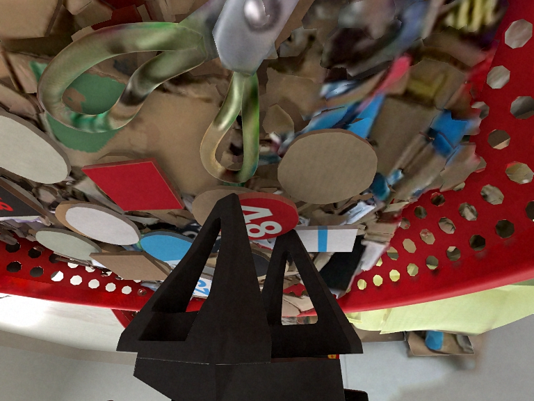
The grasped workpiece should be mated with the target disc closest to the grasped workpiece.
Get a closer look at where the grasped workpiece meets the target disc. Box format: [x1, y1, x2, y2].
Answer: [100, 90, 360, 350]
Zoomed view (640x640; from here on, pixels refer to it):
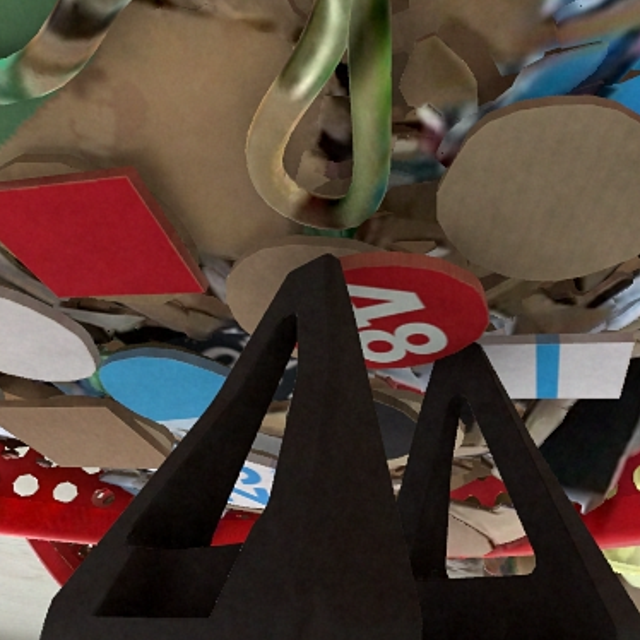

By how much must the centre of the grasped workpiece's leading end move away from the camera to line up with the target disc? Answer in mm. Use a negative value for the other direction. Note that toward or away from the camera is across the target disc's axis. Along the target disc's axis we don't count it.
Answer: +16.9

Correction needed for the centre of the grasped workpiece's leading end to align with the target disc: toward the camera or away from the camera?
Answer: away

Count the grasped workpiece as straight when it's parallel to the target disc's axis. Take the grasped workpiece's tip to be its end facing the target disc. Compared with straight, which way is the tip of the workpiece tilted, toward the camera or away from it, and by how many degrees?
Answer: Toward the camera, 5°

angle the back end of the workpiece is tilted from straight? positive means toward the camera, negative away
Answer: -5°

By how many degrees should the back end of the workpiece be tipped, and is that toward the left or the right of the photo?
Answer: 7°, toward the left.

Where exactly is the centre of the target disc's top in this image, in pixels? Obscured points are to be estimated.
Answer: (329, 314)

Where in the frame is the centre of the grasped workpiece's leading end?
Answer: (382, 311)

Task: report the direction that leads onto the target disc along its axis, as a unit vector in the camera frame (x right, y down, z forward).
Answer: [0.09, -0.75, 0.65]

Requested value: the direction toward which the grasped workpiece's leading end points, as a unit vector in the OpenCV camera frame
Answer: [-0.02, -0.83, 0.56]

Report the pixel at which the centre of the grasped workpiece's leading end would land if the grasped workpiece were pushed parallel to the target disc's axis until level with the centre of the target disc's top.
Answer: (385, 288)
